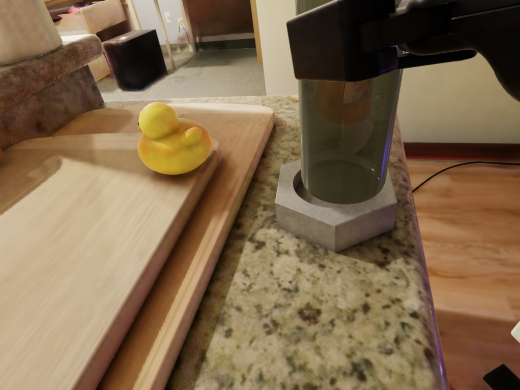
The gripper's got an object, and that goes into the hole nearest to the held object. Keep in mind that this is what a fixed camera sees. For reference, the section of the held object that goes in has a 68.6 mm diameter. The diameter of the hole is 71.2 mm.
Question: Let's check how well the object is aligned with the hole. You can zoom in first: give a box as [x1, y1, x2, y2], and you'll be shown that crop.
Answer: [270, 50, 470, 250]
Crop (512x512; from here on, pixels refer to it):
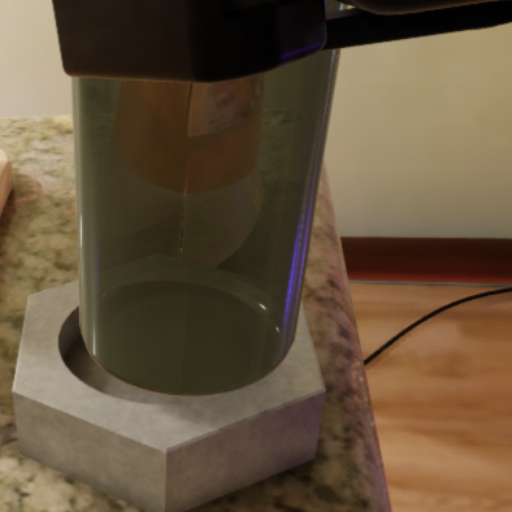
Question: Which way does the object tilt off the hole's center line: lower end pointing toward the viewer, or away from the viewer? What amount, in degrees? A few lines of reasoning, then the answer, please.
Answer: Lower end at (184, 340)
50 mm back along its center line: (192, 205)
If it were straight, that would be at (189, 206)
The difference has a component of 0.1 px away from the viewer
At about 1.6 px/mm, that's 0.1 / 1.6 = 0.1 mm
Its rear end leans asin(0.1 / 50) = 0° that way
Final answer: 0°
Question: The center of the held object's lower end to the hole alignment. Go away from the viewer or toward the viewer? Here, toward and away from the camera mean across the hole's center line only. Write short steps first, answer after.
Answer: Lower end at (184, 340), hole at (161, 337)
Gap along the axis ≈ 3.7 mm
Pushed straight in, it lands at (183, 349)
Its miss has a component of 11.8 px toward the viewer
Scale that way ≈ 1.76 px/mm
Offset = 11.8 / 1.76 = 6.7 mm
Final answer: Away
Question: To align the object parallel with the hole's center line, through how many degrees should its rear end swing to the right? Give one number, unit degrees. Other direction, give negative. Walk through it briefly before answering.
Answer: Lower end at (184, 340)
50 mm back along its center line: (192, 205)
If it were straight, that would be at (189, 206)
The difference has a component of 2.8 px to the right
At about 3.46 px/mm, that's 2.8 / 3.46 = 0.8 mm
Its rear end leans asin(0.8 / 50) = 1° that way, so its lower end points to the left
Final answer: -1
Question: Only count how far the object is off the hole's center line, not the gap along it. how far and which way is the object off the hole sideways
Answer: 7.5 mm right
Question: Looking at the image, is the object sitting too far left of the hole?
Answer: No
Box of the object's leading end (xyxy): [91, 289, 280, 400]
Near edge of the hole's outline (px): (158, 404)
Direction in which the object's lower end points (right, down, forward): [0.11, 0.78, 0.62]
